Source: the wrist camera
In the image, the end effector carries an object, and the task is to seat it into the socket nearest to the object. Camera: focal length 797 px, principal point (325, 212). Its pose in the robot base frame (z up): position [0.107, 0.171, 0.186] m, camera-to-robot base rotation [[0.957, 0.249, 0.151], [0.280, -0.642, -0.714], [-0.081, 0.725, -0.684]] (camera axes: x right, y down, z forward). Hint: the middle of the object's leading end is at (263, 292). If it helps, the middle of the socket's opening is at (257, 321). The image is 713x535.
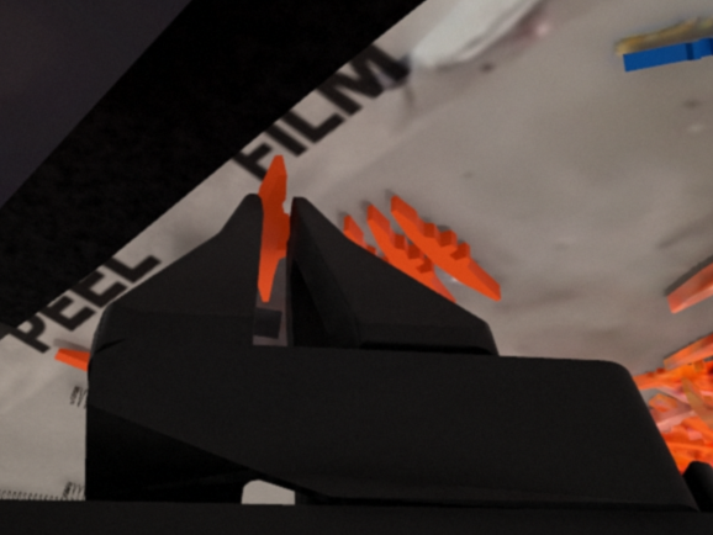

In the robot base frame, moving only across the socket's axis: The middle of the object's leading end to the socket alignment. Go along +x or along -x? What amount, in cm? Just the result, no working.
-x, 0.03 cm

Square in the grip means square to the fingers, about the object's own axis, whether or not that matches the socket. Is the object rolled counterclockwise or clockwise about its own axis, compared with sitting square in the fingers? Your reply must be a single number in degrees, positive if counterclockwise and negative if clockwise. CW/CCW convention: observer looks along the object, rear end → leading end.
+9.8

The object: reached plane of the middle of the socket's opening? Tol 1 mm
no

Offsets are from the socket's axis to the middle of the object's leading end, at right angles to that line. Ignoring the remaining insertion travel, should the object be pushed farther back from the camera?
Yes.

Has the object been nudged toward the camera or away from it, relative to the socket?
Toward it

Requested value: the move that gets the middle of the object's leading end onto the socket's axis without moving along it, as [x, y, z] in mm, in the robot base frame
[-0.3, 0.0, -2.0]

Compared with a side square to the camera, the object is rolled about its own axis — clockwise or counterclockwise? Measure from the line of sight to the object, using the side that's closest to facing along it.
counterclockwise

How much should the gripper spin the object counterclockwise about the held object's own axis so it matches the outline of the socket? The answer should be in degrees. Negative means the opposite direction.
-16.9

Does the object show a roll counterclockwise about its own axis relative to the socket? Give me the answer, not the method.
yes
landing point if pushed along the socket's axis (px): (257, 327)
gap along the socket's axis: 1.57 cm
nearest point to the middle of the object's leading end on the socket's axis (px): (263, 285)

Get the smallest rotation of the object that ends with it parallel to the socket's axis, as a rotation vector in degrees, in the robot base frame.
[-4, -1, 0]

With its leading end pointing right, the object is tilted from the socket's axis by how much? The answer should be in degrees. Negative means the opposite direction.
+0.1
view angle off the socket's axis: 34.7 degrees
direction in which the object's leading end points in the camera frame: [-0.15, 0.62, 0.77]

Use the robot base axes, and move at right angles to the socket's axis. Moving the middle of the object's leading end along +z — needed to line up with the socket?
no
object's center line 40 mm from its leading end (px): (279, 190)
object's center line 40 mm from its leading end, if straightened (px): (281, 180)

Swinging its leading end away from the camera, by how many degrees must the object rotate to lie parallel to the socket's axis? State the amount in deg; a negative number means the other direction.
-4.0

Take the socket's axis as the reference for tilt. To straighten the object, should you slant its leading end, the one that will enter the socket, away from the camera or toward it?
toward
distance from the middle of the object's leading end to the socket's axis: 0.21 cm
